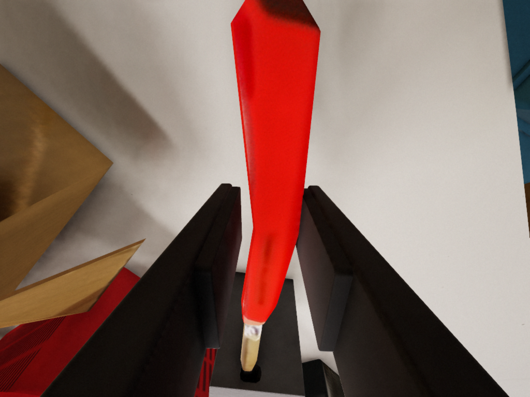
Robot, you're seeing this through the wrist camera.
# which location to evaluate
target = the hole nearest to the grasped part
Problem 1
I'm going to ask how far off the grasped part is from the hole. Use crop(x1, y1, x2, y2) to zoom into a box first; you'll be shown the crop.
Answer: crop(210, 297, 310, 397)
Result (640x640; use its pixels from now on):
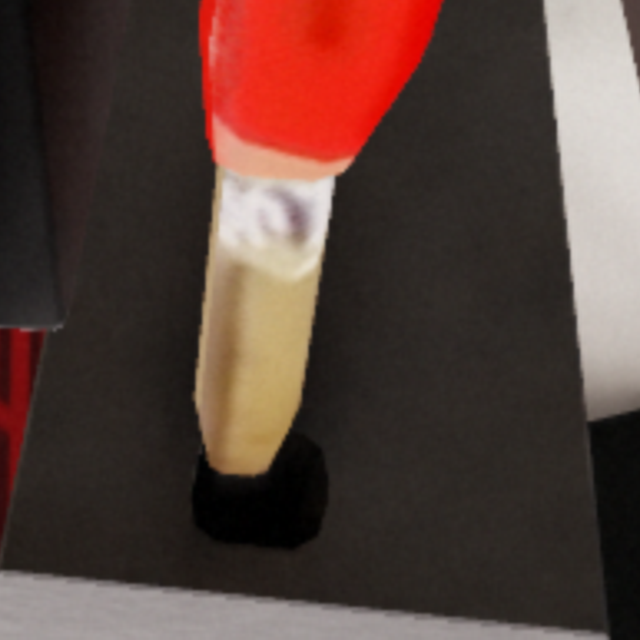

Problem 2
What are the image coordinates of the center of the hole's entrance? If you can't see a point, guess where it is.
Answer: [259, 485]

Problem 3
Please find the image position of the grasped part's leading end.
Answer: [240, 449]

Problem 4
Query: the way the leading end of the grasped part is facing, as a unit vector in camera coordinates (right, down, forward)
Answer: [-0.09, 0.91, 0.40]

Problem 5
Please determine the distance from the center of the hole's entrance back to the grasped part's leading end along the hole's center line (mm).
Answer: 1.1

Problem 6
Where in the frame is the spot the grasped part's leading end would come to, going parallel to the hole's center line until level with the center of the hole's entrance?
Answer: [239, 454]

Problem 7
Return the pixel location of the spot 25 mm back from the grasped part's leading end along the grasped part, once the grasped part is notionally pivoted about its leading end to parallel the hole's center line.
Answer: [275, 316]

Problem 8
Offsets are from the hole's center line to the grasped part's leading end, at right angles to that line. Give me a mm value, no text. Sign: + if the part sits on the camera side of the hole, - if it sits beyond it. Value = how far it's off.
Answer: -1.5

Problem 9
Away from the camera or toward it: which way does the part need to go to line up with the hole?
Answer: toward

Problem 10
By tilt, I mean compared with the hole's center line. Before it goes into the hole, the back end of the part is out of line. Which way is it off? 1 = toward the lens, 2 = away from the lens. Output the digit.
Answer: 2

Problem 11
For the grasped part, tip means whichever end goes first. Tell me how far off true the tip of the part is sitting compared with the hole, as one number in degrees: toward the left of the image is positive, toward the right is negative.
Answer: -5°

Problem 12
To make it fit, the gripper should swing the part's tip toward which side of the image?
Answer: Left
